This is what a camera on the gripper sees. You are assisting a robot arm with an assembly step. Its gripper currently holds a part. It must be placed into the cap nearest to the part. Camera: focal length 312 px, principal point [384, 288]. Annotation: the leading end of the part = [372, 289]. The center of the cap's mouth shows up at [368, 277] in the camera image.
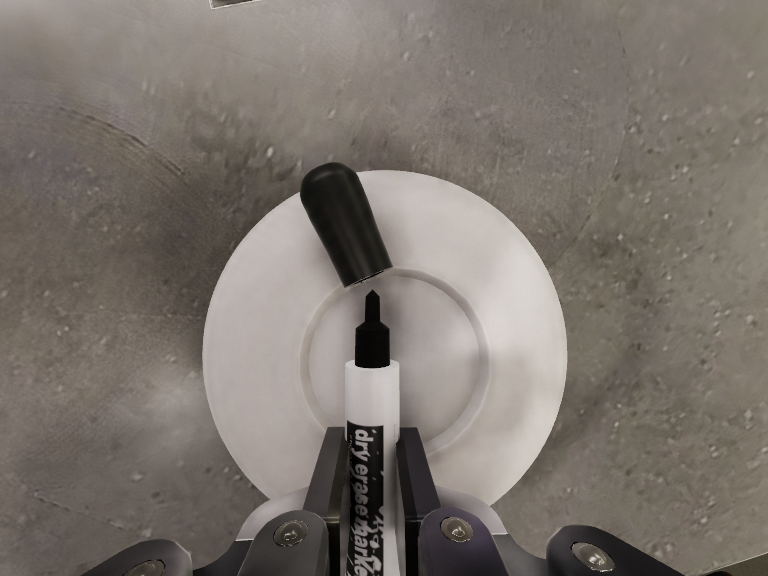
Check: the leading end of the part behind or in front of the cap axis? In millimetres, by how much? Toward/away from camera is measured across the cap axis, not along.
Can't tell exactly from this view: probably between 23.0 mm in front and 3.0 mm behind. A closer look or another angle would help.
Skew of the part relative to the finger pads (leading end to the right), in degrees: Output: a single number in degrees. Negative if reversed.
0.2
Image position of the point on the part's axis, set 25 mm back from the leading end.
[372, 378]
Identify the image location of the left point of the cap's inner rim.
[353, 284]
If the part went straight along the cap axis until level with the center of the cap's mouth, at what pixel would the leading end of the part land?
[367, 276]
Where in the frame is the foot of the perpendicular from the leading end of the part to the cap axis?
[374, 288]
